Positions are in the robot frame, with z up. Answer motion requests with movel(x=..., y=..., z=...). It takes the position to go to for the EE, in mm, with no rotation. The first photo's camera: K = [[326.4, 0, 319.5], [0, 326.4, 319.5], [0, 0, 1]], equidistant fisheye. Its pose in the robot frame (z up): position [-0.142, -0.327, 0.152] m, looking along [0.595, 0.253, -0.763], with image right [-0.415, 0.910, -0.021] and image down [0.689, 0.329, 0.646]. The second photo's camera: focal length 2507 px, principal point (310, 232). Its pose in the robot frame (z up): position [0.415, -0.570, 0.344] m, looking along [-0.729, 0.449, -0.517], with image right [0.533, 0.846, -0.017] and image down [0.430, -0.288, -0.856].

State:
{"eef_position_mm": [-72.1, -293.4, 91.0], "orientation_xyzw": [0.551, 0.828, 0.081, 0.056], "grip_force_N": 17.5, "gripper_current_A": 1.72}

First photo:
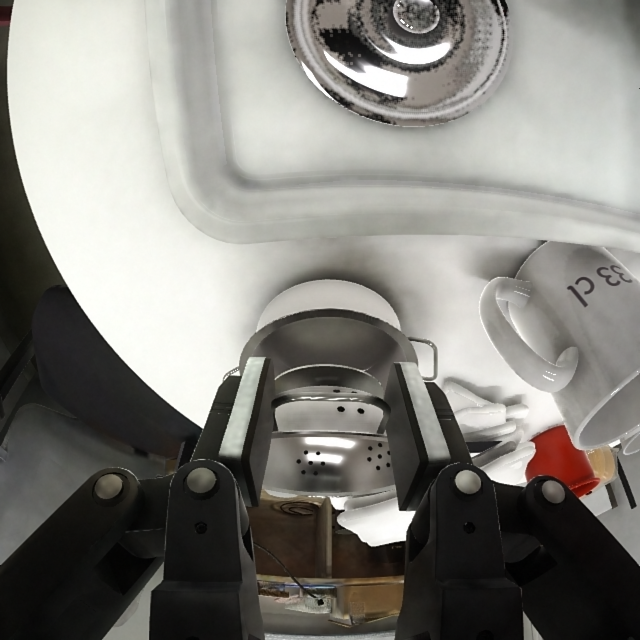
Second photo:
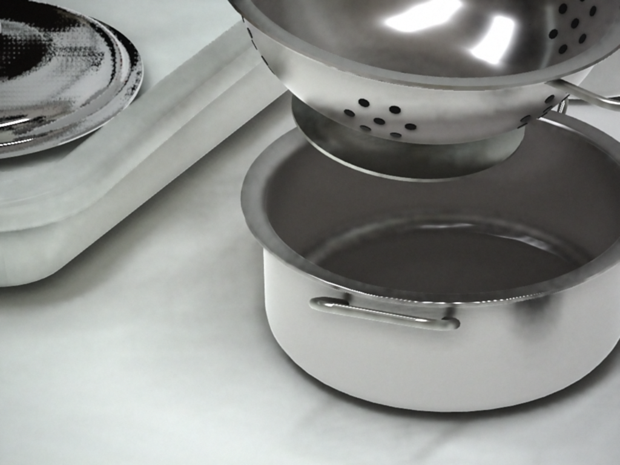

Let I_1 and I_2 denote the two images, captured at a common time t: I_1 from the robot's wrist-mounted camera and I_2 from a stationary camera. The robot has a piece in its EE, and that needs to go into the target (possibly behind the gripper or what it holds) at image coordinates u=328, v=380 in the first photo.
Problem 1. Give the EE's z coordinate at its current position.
91.0
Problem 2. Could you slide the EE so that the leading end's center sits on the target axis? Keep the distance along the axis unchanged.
movel(x=-63.1, y=-287.8, z=91.0)
